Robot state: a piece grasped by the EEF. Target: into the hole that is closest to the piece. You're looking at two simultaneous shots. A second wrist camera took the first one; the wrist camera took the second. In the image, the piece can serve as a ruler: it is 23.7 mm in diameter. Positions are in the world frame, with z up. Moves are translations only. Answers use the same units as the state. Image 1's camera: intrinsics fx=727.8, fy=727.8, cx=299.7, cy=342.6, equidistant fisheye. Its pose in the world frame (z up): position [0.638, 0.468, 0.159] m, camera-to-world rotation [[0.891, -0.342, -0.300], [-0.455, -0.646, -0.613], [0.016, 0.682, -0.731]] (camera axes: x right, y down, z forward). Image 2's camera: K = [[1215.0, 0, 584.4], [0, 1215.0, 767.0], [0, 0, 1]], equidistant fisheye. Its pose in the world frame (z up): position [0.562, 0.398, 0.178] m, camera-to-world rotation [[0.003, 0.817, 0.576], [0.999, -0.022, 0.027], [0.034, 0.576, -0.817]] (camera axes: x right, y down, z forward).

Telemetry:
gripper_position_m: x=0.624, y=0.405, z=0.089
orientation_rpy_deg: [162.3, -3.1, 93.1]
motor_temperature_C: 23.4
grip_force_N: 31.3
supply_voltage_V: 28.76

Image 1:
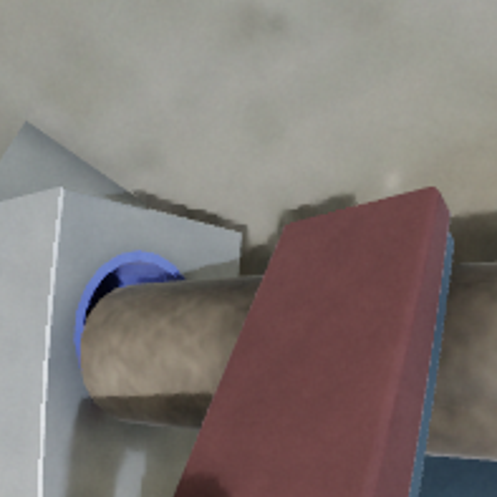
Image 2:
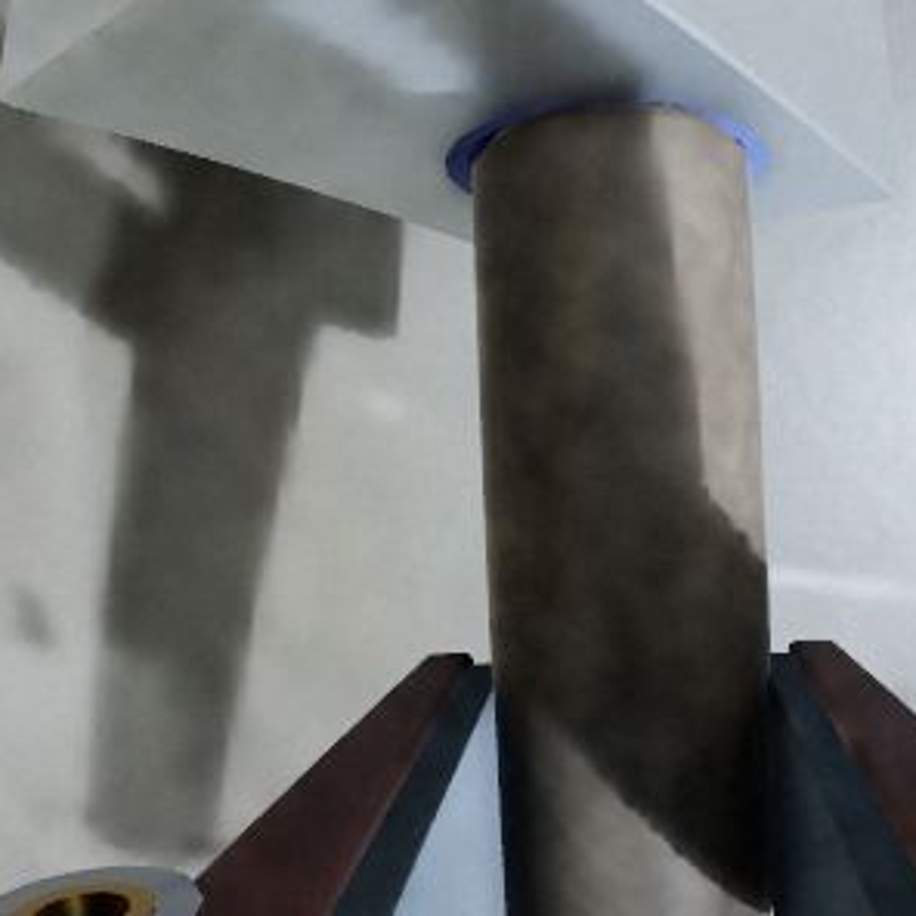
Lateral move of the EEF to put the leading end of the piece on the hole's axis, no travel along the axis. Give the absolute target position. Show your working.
Now at x=0.624, y=0.405, z=0.089
Move by x=0.002, y=0.000, z=-0.004
x: 0.624 + 0.002 = 0.626
y: 0.405 + 0.000 = 0.405
z: 0.089 - 0.004 = 0.085
Answer: x=0.626, y=0.405, z=0.085

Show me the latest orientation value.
[162.3, -3.1, 93.1]
